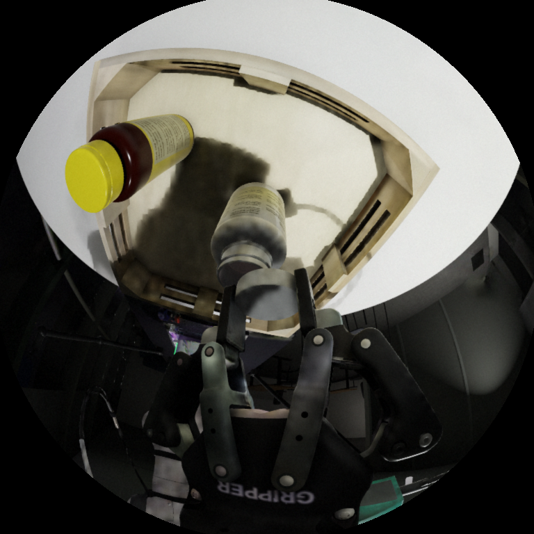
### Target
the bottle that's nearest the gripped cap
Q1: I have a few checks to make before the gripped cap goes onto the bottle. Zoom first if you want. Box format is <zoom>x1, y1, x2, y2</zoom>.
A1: <zoom>180, 170, 370, 360</zoom>
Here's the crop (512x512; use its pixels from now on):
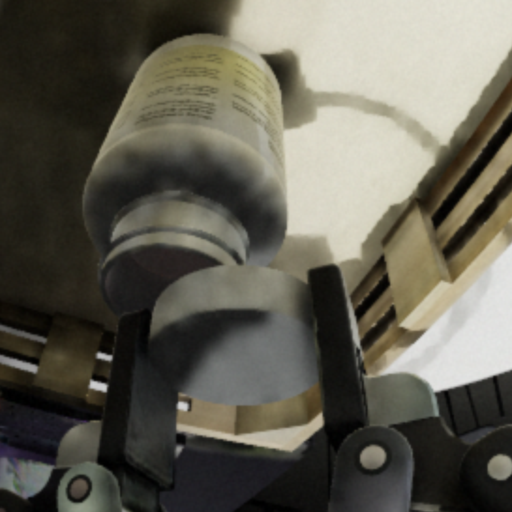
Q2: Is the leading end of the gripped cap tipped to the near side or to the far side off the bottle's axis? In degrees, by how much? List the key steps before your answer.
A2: Leading end at [240, 324]
10 mm back along its center line: [239, 360]
If it were straight, that would be at [238, 360]
The difference has a component of 0.2 px to the far side
At about 2.51 px/mm, that's 0.2 / 2.51 = 0.1 mm
Its back end leans asin(0.1 / 10) = 1° that way, so its leading end points to the near side
=> 1° to the near side
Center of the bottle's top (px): [170, 296]
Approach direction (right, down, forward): [0.05, -0.71, 0.70]
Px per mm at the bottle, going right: 4.2
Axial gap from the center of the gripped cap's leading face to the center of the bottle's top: 6.1 mm
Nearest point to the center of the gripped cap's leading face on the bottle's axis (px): [166, 316]
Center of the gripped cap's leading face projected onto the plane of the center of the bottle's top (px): [241, 303]
